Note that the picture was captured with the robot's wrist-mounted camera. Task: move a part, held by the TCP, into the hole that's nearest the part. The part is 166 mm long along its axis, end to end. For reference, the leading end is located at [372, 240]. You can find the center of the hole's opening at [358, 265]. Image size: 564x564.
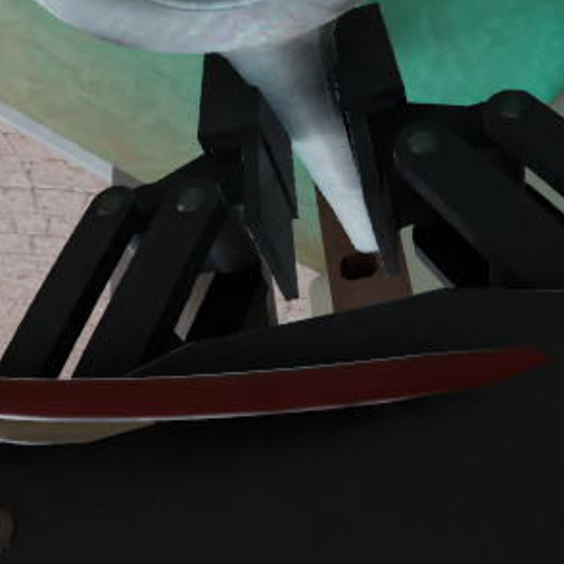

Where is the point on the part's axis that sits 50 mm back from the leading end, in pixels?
[352, 197]
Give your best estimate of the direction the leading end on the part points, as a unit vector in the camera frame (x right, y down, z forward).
[0.07, 0.27, 0.96]
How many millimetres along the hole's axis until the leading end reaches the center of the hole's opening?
13 mm
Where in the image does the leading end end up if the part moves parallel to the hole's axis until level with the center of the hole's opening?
[377, 258]
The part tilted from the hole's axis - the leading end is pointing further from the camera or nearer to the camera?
Further
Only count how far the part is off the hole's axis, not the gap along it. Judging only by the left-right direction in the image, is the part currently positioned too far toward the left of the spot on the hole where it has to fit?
No
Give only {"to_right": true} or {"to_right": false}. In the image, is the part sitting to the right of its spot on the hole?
{"to_right": true}
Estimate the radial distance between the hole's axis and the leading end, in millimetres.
7 mm
